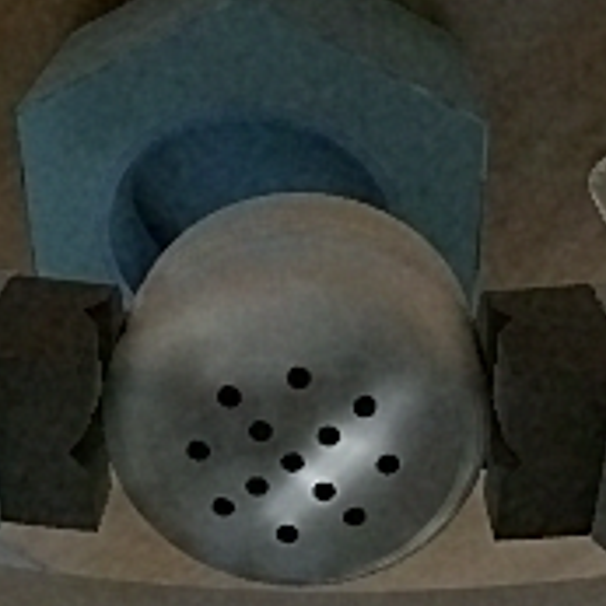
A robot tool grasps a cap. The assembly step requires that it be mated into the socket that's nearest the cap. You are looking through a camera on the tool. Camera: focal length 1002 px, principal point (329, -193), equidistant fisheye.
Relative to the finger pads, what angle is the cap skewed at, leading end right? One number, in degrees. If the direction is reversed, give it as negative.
0
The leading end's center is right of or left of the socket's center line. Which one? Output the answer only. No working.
right
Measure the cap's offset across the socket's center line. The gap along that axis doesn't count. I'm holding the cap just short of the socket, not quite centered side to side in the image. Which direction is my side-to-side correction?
Leftward.
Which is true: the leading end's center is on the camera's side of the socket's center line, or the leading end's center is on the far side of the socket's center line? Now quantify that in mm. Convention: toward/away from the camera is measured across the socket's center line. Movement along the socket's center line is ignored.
3.2 mm to the camera's side
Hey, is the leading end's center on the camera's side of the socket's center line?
yes
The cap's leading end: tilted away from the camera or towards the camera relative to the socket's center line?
away
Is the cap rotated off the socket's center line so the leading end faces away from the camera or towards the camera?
away
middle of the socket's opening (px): (249, 242)
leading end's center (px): (301, 354)
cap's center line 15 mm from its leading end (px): (296, 420)
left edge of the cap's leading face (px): (130, 331)
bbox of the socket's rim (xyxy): [109, 114, 394, 351]
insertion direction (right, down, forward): [0.01, -0.12, 0.99]
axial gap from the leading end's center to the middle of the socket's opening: 24.7 mm
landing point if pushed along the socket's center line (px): (308, 225)
